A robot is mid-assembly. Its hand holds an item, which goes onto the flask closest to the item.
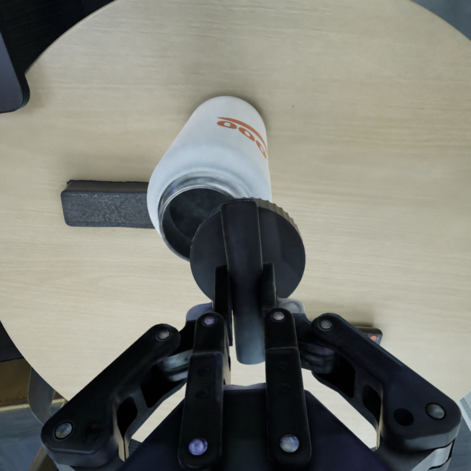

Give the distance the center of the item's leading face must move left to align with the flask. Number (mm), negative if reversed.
+30.0

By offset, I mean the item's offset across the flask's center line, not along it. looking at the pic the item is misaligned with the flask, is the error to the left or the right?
to the right

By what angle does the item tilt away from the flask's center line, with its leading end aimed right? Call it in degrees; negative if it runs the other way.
+1

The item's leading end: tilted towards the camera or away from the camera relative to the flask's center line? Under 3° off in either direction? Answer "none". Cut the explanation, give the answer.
away

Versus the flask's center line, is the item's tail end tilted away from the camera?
no

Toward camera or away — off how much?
6.6 mm away from the camera.

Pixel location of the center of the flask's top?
(203, 226)

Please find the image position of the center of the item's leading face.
(247, 248)

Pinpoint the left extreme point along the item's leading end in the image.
(194, 241)

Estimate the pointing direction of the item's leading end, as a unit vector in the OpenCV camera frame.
[0.04, -0.34, 0.94]

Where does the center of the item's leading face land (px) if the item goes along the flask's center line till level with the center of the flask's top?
(248, 242)

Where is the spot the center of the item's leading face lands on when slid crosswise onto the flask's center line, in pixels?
(201, 233)

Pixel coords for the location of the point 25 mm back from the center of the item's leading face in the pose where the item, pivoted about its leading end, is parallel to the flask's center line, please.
(247, 270)
